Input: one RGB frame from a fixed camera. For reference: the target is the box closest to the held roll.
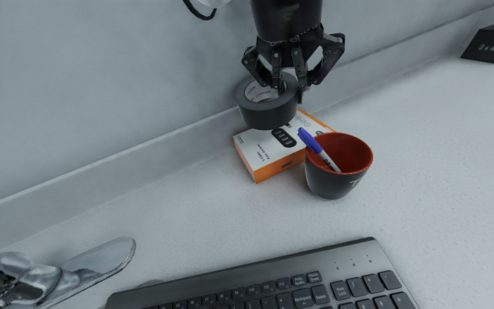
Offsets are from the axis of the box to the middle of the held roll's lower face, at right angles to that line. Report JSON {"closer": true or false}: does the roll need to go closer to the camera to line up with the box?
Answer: {"closer": true}

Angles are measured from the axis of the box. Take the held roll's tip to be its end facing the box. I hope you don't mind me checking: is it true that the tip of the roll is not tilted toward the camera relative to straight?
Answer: Yes

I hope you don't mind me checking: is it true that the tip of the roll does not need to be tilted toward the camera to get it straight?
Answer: No
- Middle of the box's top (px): (280, 134)
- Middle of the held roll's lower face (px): (268, 109)
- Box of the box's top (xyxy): [232, 108, 338, 171]
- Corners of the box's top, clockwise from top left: (232, 136), (300, 108), (338, 132), (252, 171)
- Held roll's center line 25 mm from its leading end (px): (266, 99)
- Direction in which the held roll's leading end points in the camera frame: [0.23, 0.54, 0.81]
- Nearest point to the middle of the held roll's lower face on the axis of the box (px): (279, 113)
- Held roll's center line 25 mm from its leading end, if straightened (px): (267, 98)
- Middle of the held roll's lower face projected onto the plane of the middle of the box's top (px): (270, 130)
